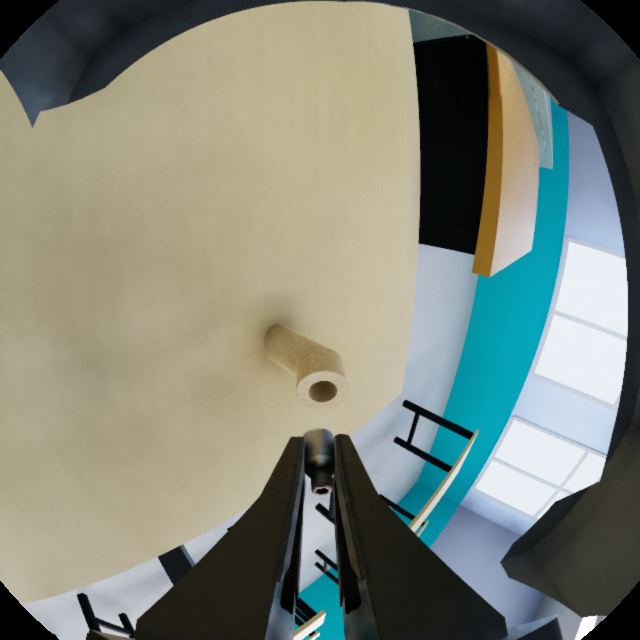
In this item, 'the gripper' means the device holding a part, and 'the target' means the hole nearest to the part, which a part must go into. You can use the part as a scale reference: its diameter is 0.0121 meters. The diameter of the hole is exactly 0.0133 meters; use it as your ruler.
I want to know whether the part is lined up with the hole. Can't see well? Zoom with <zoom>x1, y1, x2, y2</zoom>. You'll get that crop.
<zoom>230, 360, 400, 530</zoom>
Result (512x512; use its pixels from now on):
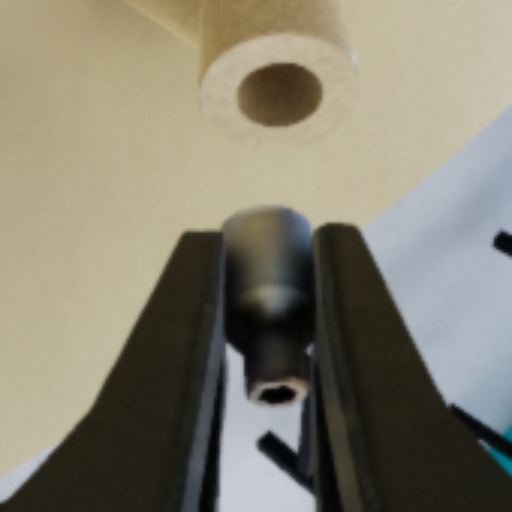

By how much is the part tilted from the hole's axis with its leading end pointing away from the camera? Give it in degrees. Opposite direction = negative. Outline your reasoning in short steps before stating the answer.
Leading end at (264, 232)
20 mm back along its center line: (276, 369)
If it were straight, that would be at (275, 370)
The difference has a component of 0.9 px toward the camera
At about 4.13 px/mm, that's 0.9 / 4.13 = 0.2 mm
Its tail end leans asin(0.2 / 20) = 1° that way, so its leading end points away from the camera
Final answer: +1

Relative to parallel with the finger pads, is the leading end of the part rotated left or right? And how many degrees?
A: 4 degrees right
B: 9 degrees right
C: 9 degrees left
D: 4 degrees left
D

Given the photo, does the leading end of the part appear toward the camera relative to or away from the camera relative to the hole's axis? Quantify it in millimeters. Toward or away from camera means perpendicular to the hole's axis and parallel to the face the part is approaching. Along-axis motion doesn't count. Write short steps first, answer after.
Leading end at (264, 232), hole at (279, 96)
Gap along the axis ≈ 26.9 mm
Pushed straight in, it lands at (253, 88)
Its miss has a component of 9.7 px toward the camera
Scale that way ≈ 4.87 px/mm
Offset = 9.7 / 4.87 = 2.0 mm
Final answer: Toward, 2.0 mm
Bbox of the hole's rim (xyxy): [236, 62, 323, 127]
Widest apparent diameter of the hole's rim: 87 px
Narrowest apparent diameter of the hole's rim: 64 px
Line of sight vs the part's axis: 52 degrees
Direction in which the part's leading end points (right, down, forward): [-0.07, -0.47, 0.88]
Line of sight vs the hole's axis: 44 degrees
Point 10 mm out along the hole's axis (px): (285, 144)
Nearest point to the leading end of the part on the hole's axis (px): (295, 238)
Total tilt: 1 degree
